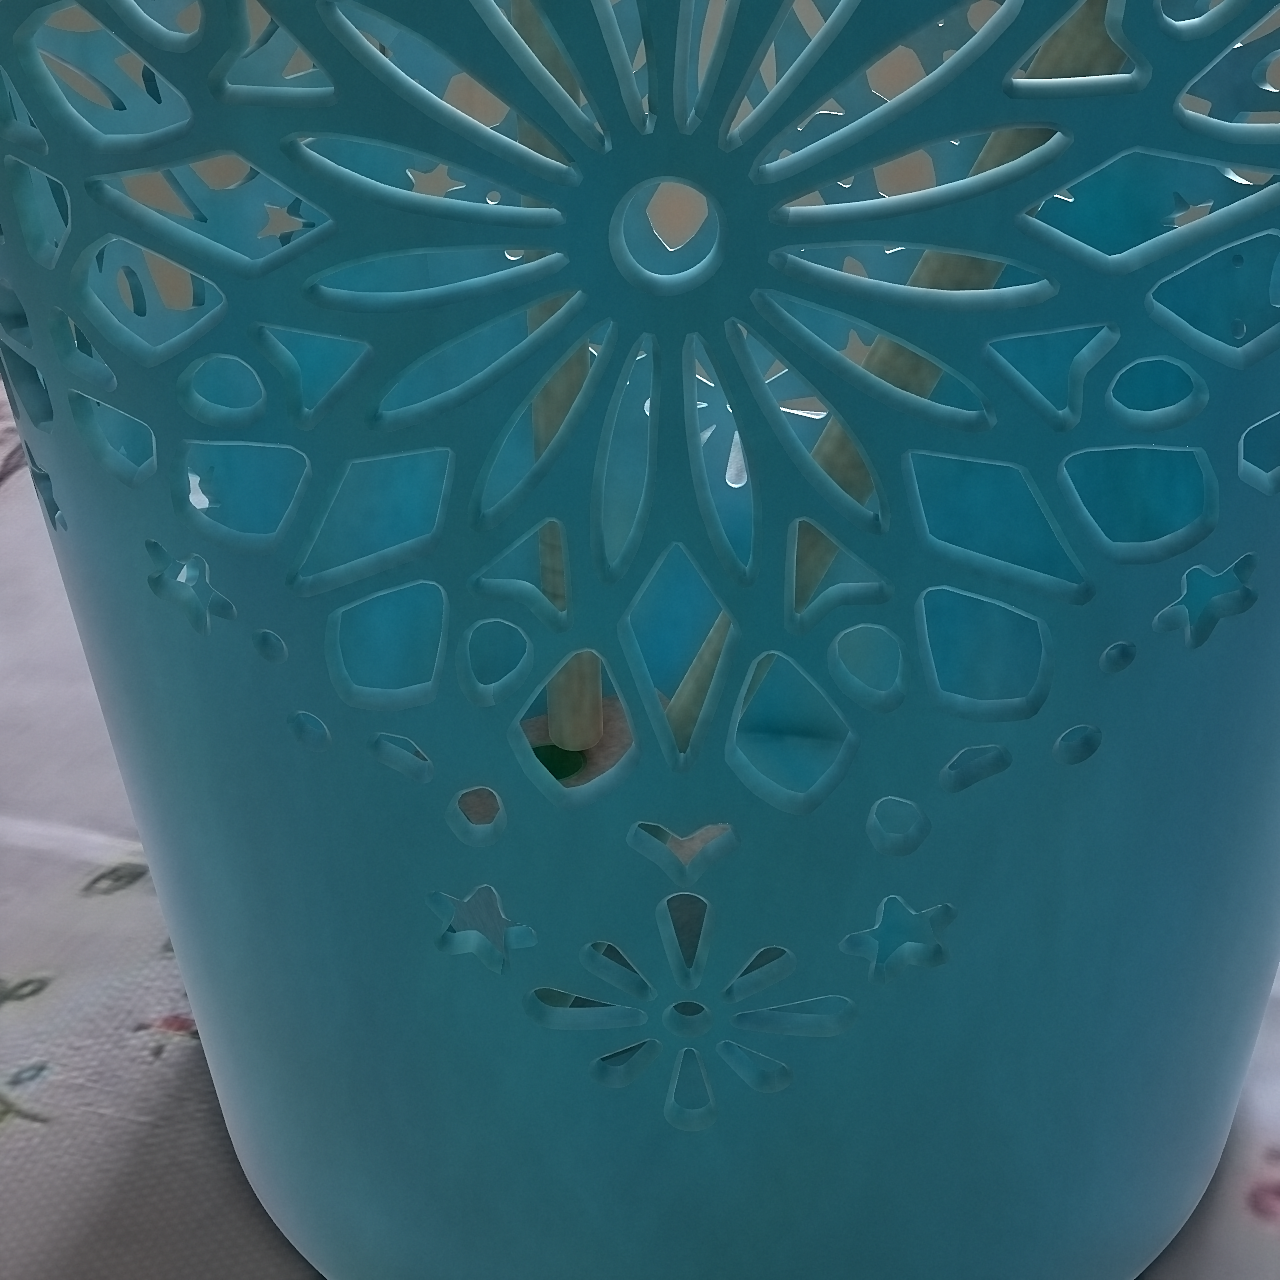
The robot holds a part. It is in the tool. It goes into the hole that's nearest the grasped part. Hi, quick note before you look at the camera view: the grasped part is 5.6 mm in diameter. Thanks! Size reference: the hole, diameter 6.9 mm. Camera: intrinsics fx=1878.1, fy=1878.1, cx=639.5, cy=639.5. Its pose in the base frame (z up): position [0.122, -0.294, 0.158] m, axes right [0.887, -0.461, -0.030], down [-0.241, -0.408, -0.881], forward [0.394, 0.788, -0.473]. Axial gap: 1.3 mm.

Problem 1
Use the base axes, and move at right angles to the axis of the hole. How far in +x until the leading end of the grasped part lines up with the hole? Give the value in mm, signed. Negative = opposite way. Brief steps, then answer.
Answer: Move right ≈ -2.9 mm, along [0.92, -0.40, 0.00]
Move away from the camera ≈ -1.9 mm, along [0.40, 0.92, 0.00]
x: -2.9 × 0.92 + -1.9 × 0.4 = -3.4 mm
=> -3.4

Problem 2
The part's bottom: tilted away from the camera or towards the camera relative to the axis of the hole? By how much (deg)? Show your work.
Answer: Bottom at (576,740)
50 mm back along its center line: (556,275)
If it were straight, that would be at (551,273)
The difference has a component of 2.3 px towards the camera
At about 3.28 px/mm, that's 2.3 / 3.28 = 0.7 mm
Its upper end leans asin(0.7 / 50) = 1° that way, so its bottom points away from the camera
=> Away, 1°

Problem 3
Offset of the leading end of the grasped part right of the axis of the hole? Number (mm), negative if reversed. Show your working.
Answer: Bottom at (576,740), hole at (549,762)
Gap along the axis ≈ 1.3 mm
Pushed straight in, it lands at (577,751)
Its miss has a component of 28.1 px right
Scale that way ≈ 9.63 px/mm
Offset = 28.1 / 9.63 = 2.9 mm
=> 2.9

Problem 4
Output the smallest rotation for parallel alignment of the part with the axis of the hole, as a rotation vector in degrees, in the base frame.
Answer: [-1, 0, 0]

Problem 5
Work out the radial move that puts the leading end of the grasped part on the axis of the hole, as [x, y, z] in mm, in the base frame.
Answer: [-3.4, -0.5, 0.0]

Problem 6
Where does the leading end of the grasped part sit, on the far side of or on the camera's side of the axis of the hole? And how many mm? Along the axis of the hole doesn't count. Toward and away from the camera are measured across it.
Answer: Far side, 1.9 mm

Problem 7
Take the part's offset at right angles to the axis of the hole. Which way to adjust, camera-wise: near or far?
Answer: Near.

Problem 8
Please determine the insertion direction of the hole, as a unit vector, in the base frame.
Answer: [0.00, 0.00, -1.00]

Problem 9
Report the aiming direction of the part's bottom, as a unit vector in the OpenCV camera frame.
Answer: [0.02, 0.87, 0.48]
